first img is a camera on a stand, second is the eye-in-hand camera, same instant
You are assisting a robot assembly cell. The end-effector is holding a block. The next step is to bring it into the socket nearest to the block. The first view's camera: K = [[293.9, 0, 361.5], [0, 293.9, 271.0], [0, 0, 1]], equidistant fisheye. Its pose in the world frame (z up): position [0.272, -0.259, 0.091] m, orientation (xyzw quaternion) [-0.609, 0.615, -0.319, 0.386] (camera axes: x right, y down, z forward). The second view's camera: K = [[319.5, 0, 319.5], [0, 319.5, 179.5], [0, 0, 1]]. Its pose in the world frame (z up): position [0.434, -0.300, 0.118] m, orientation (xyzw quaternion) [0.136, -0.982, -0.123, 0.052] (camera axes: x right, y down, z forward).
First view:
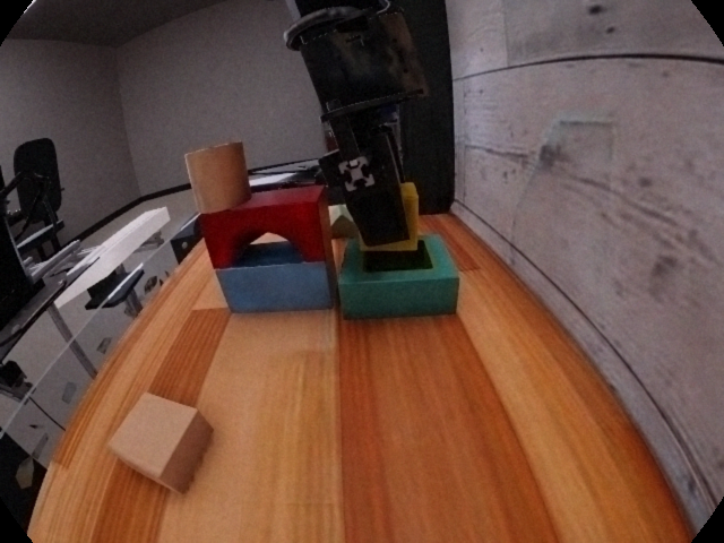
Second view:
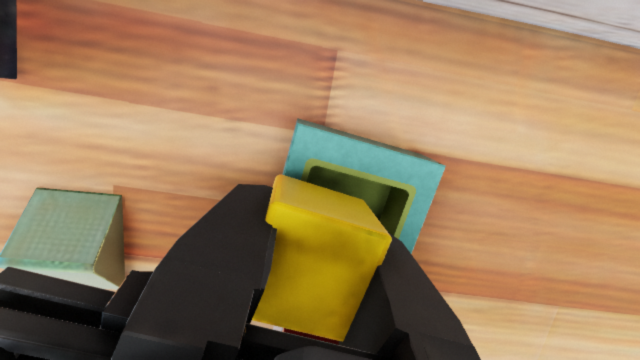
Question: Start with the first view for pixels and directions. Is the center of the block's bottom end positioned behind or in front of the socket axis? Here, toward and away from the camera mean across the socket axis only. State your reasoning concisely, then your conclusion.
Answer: The first view: leading end at [388, 239], socket at [396, 254]
The second view: leading end at [307, 229], socket at [346, 226]
Let g be the gap along the axis, d the offset away from the first view's camera, and s the offset to the right in the first view
s ≈ -3.5 mm
In the first view it looks 8.3 mm out along the axis: 0.89 g + 0.46 d + 0.01 s = 8.3
In the second view it looks -11.9 mm across the axis (right is positive): -0.78 d + 0.62 s = -11.9
Solving: g = 2.9 mm, d = 12.5 mm
So: Behind

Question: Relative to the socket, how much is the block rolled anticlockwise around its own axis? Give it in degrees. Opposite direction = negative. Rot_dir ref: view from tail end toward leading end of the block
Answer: -3

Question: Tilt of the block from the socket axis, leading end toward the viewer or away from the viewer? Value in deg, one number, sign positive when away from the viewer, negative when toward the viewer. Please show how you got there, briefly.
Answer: If it were straight, the block would be seen about 66° from end-on
It's seen about 65° from end-on
Its tail end leans 66 - 65 = 1° toward the viewer, so its leading end points away from the viewer
So: 1
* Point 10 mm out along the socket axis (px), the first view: [395, 237]
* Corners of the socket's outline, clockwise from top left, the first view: [364, 243], [423, 239], [433, 268], [362, 272]
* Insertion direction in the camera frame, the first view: [0.09, 0.86, 0.50]
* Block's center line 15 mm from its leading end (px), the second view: [310, 250]
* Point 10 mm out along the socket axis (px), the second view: [351, 239]
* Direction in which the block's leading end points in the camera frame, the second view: [-0.09, -0.23, 0.97]
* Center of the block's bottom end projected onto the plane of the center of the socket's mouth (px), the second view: [307, 225]
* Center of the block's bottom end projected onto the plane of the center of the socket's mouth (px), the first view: [389, 244]
